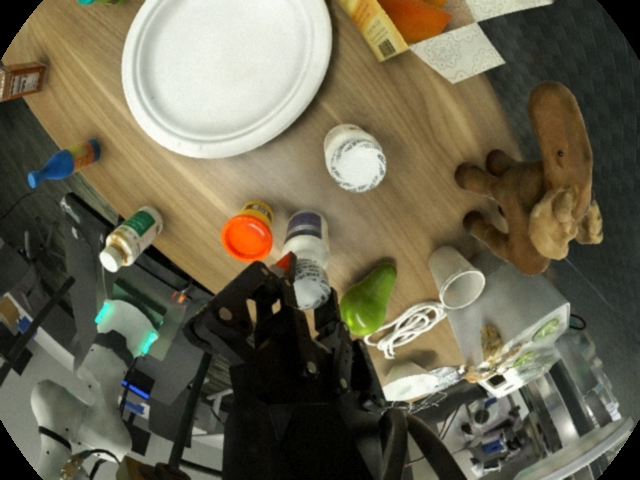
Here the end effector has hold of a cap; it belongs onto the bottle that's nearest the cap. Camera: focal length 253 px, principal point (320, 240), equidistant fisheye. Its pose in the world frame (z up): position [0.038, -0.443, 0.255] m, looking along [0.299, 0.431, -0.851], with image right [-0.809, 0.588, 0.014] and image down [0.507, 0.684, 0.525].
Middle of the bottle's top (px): (304, 272)
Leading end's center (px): (304, 278)
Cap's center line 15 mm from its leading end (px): (304, 291)
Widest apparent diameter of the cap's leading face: 46 px
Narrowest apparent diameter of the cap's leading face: 36 px
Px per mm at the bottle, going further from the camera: 0.9
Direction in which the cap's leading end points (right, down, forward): [-0.02, -0.51, 0.86]
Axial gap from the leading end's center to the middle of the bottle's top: 1.49 cm
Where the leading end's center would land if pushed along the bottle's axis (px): (305, 267)

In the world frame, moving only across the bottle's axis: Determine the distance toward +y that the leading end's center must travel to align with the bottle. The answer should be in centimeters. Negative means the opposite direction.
0.37

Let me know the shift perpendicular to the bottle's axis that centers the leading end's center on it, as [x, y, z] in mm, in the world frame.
[3.4, 3.7, 0.0]

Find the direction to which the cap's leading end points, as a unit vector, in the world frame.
[0.01, 0.01, -1.00]

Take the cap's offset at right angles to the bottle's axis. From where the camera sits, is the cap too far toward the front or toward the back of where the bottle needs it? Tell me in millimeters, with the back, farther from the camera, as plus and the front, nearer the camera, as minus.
-5.0 mm

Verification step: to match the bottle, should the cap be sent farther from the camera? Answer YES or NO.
YES
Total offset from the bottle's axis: 0.50 cm
